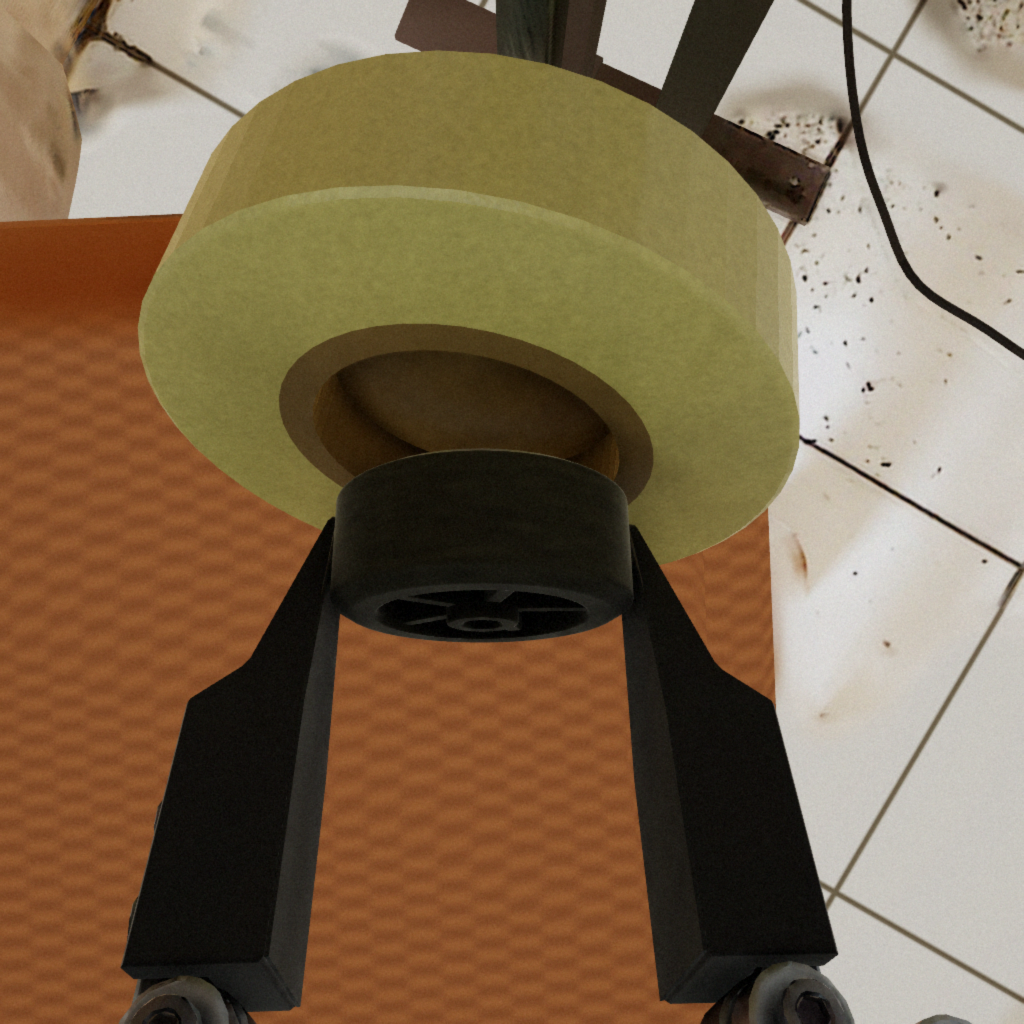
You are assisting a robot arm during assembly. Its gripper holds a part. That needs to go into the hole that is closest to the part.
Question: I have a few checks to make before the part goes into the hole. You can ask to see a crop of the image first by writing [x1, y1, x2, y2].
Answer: [210, 150, 830, 770]
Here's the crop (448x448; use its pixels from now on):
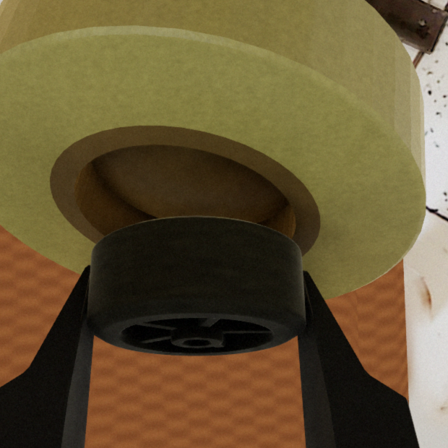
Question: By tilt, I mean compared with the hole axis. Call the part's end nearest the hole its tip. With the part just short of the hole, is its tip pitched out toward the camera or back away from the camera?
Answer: Out toward the camera
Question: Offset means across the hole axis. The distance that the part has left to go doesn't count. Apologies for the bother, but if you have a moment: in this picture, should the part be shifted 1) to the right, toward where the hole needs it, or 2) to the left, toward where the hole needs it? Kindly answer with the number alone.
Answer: 2
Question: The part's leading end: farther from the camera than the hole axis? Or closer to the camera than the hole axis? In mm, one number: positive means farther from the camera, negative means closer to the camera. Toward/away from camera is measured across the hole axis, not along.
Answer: -1
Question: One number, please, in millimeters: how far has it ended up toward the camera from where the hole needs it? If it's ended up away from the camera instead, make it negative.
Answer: +1 mm
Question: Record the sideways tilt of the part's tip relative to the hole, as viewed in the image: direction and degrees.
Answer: Left, 10°
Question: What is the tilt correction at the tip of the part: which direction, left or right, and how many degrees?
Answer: Right, 10°
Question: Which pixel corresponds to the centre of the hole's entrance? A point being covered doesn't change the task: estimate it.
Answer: x=184, y=216
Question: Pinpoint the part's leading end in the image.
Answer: x=197, y=248
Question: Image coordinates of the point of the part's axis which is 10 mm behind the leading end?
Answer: x=197, y=296
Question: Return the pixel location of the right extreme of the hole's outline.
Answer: x=292, y=238
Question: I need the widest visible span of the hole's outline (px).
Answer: 225
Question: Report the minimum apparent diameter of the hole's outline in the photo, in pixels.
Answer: 118
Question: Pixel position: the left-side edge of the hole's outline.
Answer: x=74, y=195
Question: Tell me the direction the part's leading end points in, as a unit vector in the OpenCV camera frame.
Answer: [-0.01, -0.94, 0.35]
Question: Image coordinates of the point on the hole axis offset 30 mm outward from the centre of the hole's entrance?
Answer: x=156, y=355
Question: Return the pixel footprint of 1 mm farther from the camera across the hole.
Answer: 2.5
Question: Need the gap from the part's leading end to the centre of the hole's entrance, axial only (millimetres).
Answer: 7
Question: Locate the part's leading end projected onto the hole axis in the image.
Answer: x=178, y=246
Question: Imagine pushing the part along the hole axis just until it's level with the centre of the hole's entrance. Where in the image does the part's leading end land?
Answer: x=202, y=218
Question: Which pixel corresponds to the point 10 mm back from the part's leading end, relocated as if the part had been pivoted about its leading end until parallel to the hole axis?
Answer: x=188, y=294
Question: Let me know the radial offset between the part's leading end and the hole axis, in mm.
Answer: 4
